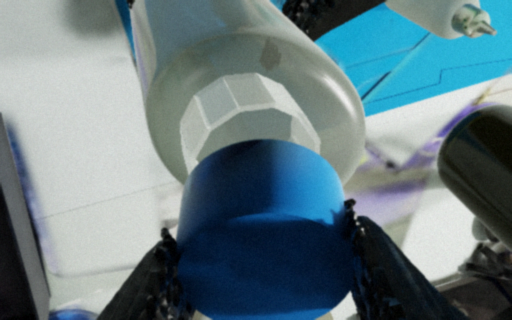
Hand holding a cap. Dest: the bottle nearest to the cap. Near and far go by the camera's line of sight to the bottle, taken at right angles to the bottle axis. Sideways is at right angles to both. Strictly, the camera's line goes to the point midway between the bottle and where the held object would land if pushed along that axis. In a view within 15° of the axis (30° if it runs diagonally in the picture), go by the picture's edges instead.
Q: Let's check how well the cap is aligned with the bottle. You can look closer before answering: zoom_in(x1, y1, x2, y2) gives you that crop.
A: zoom_in(160, 40, 440, 320)
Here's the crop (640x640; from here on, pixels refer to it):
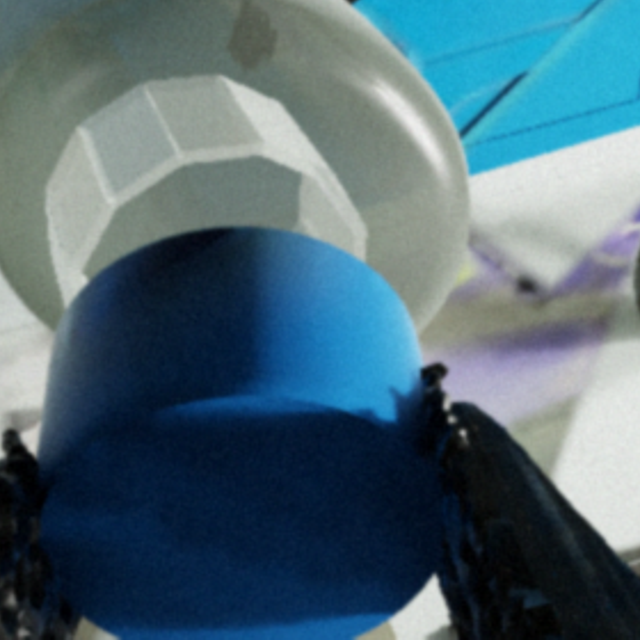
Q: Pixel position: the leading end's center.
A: (234, 376)
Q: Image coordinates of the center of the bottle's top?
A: (221, 284)
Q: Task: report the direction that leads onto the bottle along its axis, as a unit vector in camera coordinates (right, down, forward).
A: [-0.26, -0.52, 0.81]
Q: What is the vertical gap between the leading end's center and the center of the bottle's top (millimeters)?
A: 6.0
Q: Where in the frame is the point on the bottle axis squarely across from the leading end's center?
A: (237, 316)
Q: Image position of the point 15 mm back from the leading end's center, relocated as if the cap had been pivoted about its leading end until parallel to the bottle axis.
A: (278, 473)
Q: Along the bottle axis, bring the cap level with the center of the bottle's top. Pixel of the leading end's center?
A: (219, 343)
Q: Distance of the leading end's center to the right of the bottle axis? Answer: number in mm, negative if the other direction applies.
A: -2.8
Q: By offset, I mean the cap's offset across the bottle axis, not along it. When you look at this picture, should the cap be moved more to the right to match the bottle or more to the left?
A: right
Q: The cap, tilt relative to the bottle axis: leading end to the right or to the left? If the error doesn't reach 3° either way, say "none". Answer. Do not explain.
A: Right
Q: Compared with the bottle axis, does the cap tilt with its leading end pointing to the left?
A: No
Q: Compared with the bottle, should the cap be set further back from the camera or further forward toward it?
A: Further forward
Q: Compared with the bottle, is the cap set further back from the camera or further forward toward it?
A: Further back
